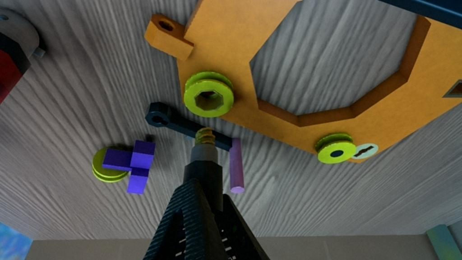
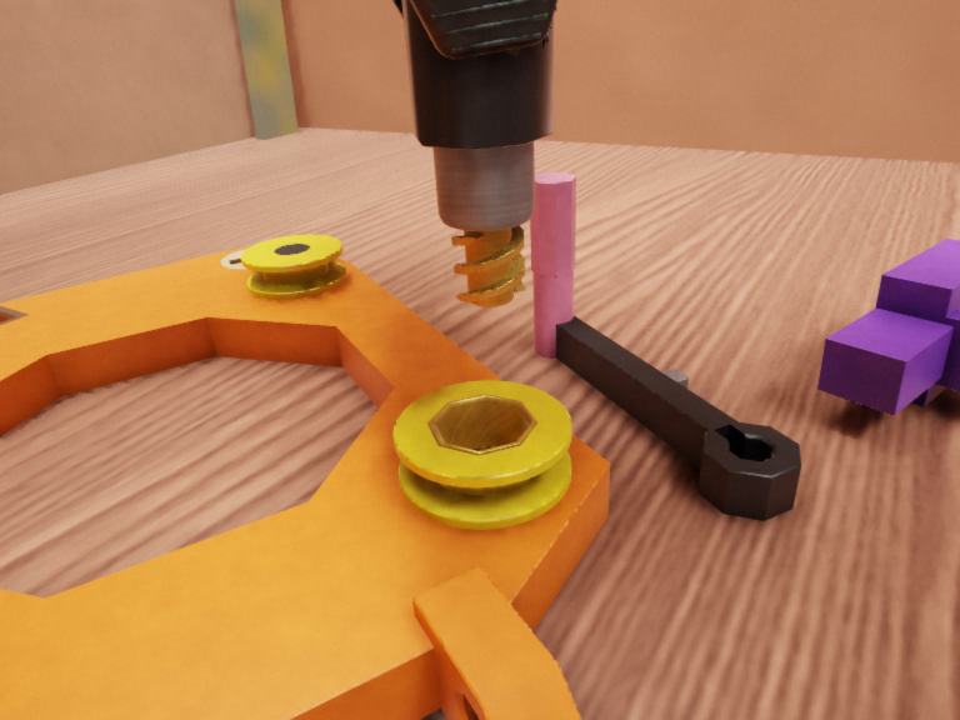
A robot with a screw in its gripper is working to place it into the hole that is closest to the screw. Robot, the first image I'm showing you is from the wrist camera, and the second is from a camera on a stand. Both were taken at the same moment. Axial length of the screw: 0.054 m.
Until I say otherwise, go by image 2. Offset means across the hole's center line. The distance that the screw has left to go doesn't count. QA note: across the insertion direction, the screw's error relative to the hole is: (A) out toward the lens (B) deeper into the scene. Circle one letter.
B

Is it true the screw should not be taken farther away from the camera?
Yes

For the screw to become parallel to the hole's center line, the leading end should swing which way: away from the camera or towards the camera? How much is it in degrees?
0.6 deg towards
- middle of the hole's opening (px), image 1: [209, 101]
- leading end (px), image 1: [205, 131]
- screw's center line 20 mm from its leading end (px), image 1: [204, 158]
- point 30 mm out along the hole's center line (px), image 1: [207, 136]
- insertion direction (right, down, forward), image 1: [-0.03, -0.77, 0.63]
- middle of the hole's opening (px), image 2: [482, 421]
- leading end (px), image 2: [491, 298]
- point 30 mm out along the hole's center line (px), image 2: [472, 272]
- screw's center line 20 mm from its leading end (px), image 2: [485, 185]
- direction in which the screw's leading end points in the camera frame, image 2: [0.05, 0.88, 0.47]
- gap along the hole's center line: 24 mm
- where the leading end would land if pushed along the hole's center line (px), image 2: [497, 416]
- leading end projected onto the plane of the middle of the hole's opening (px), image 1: [206, 104]

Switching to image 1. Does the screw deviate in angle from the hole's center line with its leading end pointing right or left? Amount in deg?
0.3 deg right
